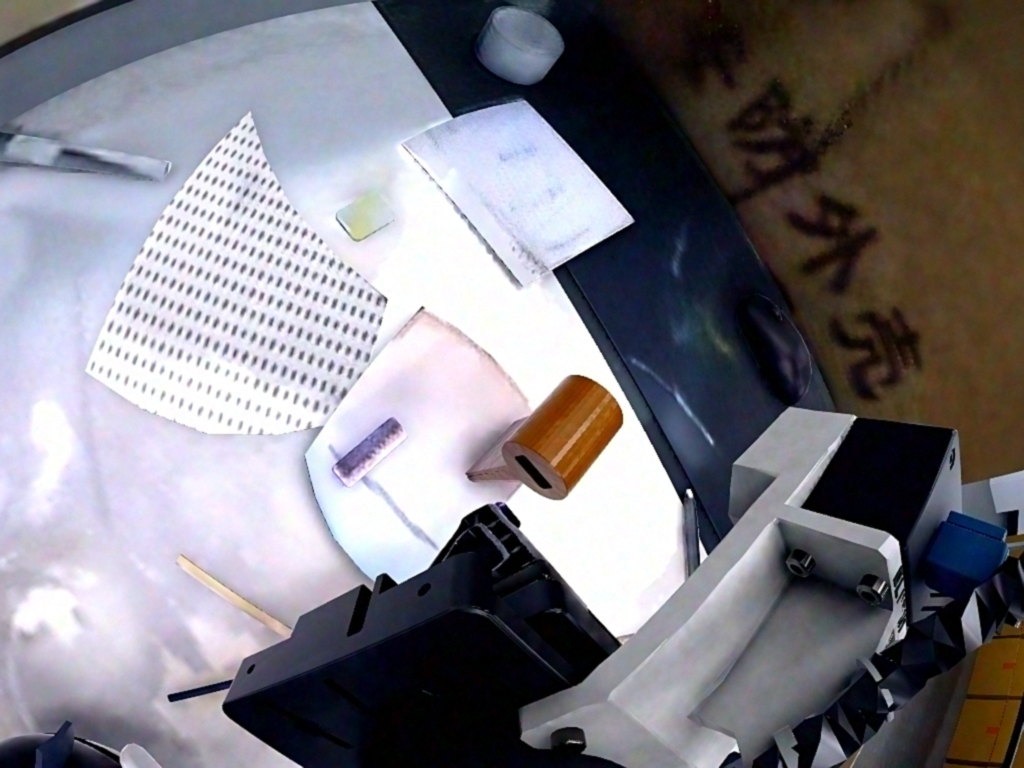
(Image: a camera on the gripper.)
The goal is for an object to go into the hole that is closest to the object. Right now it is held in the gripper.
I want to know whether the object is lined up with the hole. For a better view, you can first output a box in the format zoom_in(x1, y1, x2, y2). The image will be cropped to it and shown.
zoom_in(490, 430, 600, 540)
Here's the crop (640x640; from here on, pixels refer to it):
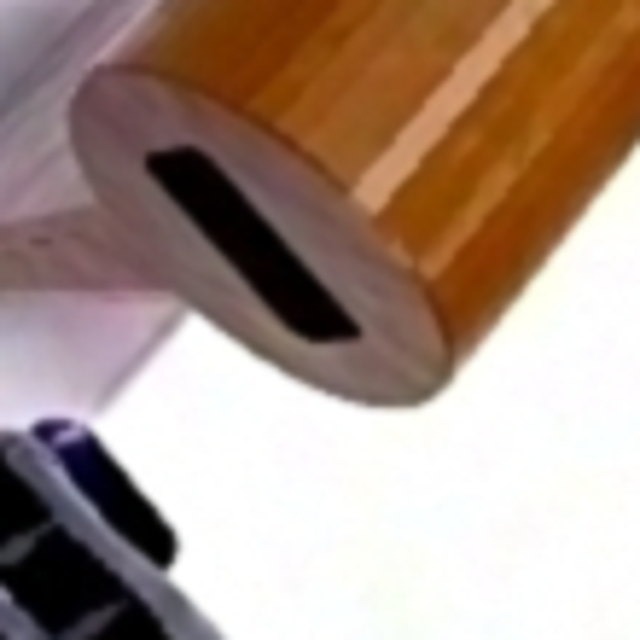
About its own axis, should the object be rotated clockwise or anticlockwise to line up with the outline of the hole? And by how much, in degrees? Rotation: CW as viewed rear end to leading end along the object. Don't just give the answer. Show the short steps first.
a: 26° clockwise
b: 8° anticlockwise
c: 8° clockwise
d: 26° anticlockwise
Across its leading end, its midline runs from [62, 406] to [176, 542]
Matched to the hole, that would run from [55, 405] to [184, 543]
So it's rolled about 8° clockwise
So: b
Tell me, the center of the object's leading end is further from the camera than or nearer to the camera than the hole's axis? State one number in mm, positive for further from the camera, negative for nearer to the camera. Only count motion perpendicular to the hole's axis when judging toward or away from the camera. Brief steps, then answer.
Leading end at [120, 475], hole at [251, 247]
Gap along the axis ≈ 18.7 mm
Pushed straight in, it lands at [300, 266]
Its miss has a component of 17.3 px nearer to the camera
Scale that way ≈ 5.97 px/mm
Offset = 17.3 / 5.97 = 2.9 mm
So: -2.9
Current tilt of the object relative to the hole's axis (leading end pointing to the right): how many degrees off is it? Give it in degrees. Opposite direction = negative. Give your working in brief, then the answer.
Leading end at [120, 475]
10 mm back along its center line: [17, 592]
If it were straight, that would be at [18, 592]
The difference has a component of 0.5 px to the left
At about 16.37 px/mm, that's 0.5 / 16.37 = 0.0 mm
Its rear end leans asin(0.0 / 10) = 0° that way
So: 0
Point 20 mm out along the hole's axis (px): [59, 467]
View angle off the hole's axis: 67°
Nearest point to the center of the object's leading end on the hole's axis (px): [72, 452]
